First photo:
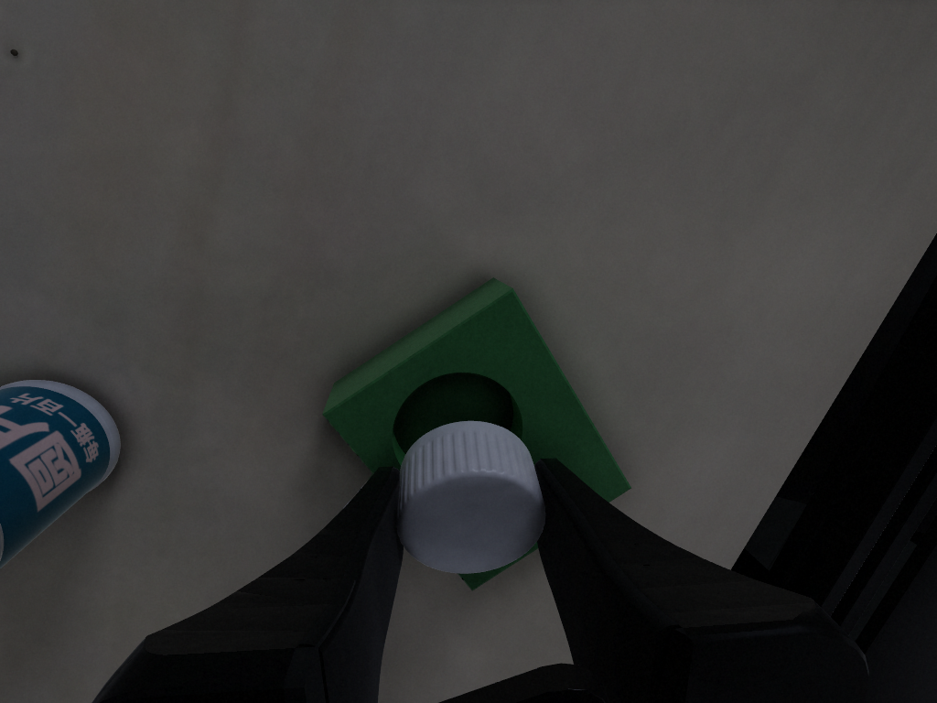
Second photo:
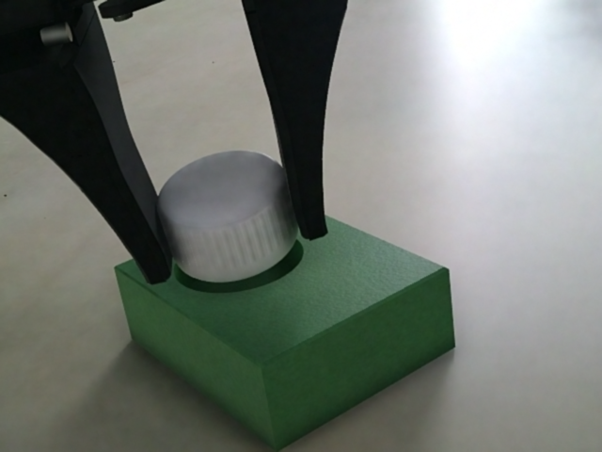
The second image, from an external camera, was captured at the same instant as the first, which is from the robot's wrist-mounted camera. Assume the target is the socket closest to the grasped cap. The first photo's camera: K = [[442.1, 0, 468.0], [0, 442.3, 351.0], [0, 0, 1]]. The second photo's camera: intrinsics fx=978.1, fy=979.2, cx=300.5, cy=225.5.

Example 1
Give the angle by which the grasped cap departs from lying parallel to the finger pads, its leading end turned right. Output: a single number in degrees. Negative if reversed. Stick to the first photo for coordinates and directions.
-2
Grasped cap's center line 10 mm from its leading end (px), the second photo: (227, 210)
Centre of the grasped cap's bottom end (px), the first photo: (466, 472)
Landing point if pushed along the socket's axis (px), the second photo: (241, 269)
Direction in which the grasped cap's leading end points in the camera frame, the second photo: [0.19, 0.76, 0.62]
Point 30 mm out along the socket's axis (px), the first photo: (477, 495)
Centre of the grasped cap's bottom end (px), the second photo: (235, 238)
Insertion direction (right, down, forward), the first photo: [-0.16, -0.28, 0.95]
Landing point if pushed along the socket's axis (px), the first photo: (461, 454)
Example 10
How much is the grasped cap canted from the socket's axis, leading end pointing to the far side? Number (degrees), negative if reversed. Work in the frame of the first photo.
-11
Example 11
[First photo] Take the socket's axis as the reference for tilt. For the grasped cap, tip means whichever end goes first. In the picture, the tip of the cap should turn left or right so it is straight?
left
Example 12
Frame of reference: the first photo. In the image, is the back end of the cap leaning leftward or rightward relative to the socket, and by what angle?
Leftward, 7°
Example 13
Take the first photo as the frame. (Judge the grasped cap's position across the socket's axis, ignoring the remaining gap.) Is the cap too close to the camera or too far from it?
Too far
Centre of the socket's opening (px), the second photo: (238, 259)
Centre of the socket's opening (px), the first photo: (459, 434)
